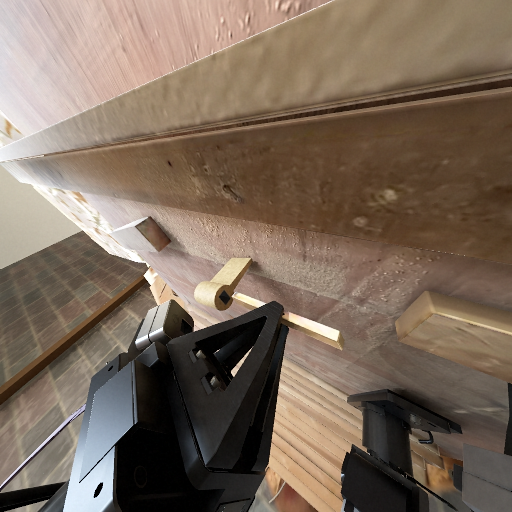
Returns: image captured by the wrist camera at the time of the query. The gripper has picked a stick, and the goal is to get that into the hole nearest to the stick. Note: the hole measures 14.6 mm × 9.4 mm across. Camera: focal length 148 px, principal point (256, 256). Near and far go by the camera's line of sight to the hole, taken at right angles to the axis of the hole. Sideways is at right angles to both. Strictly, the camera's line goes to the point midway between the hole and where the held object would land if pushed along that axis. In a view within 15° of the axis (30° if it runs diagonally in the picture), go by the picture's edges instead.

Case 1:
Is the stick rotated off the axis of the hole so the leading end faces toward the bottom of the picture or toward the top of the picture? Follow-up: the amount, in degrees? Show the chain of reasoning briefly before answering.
Leading end at (235, 297)
50 mm back along its center line: (274, 313)
If it were straight, that would be at (276, 307)
The difference has a component of 6.1 px toward the bottom of the picture
At about 1.24 px/mm, that's 6.1 / 1.24 = 4.9 mm
Its tail end leans asin(4.9 / 50) = 6° that way, so its leading end points toward the top of the picture
Final answer: up, 6°

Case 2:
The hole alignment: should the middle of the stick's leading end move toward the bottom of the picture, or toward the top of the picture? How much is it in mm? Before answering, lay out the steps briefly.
Leading end at (235, 297), hole at (224, 297)
Gap along the axis ≈ 14.1 mm
Pushed straight in, it lands at (226, 295)
Its miss has a component of 2.8 px toward the top of the picture
Scale that way ≈ 0.94 px/mm
Offset = 2.8 / 0.94 = 3.0 mm
Final answer: down, 3.0 mm

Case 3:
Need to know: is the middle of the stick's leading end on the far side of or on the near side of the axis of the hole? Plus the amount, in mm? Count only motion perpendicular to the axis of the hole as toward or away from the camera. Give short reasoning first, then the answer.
Leading end at (235, 297), hole at (224, 297)
Gap along the axis ≈ 14.1 mm
Pushed straight in, it lands at (226, 295)
Its miss has a component of 1.2 px to the far side
Scale that way ≈ 0.66 px/mm
Offset = 1.2 / 0.66 = 1.8 mm
Final answer: far side, 1.8 mm
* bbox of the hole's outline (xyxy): [218, 290, 230, 305]
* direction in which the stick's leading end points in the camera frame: [-0.75, -0.09, 0.65]
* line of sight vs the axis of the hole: 43°
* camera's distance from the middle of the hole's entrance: 17.4 cm
